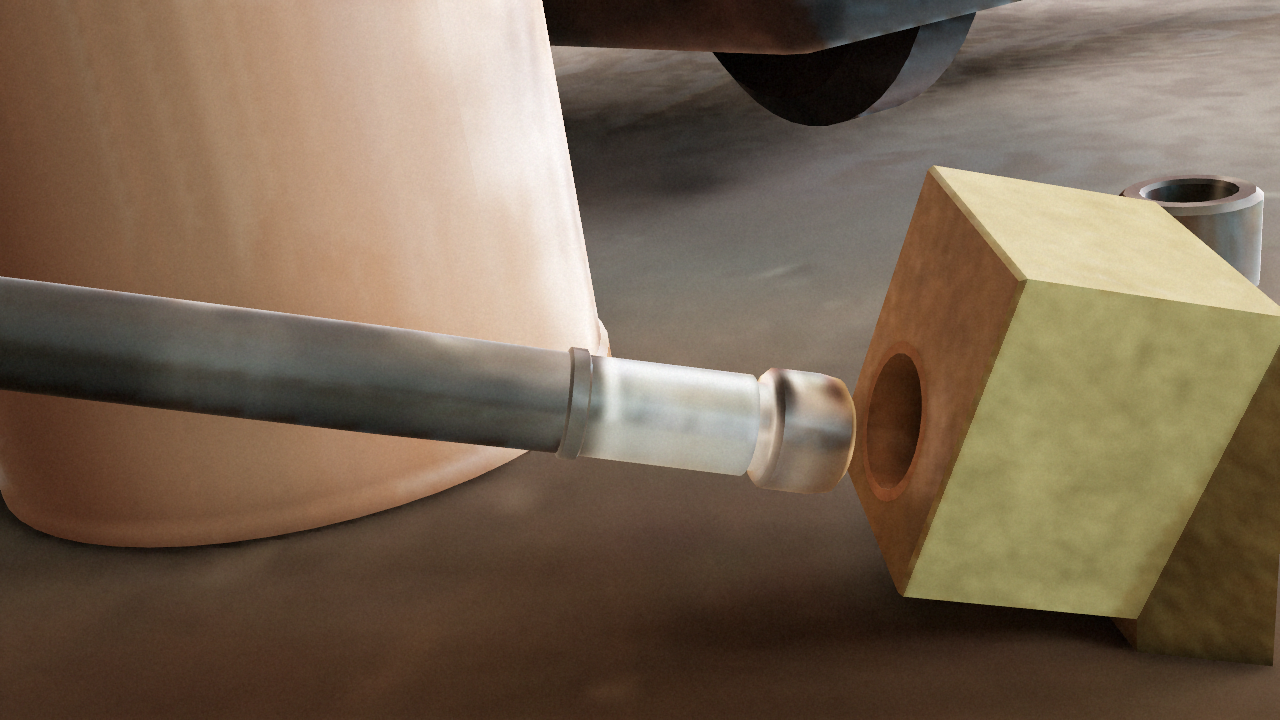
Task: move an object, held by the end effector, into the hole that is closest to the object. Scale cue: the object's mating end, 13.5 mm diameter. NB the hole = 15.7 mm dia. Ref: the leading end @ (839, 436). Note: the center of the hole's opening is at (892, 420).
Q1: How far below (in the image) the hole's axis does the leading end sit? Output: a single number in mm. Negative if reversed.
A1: 2.5
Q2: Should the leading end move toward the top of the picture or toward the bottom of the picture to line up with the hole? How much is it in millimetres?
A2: Up, 2.5 mm
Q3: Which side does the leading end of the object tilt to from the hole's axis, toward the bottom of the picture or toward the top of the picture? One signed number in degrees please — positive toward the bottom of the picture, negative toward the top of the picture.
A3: 0.2
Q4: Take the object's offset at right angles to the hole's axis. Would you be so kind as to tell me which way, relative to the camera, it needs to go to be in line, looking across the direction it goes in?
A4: Away from the camera
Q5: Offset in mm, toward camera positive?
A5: 1.6 mm
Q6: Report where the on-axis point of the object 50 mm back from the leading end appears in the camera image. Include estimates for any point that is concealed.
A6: (389, 381)
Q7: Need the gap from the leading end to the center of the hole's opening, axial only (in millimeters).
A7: 6.8 mm
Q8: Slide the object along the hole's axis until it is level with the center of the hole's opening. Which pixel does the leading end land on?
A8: (895, 443)
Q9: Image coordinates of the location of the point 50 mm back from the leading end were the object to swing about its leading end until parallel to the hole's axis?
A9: (389, 382)
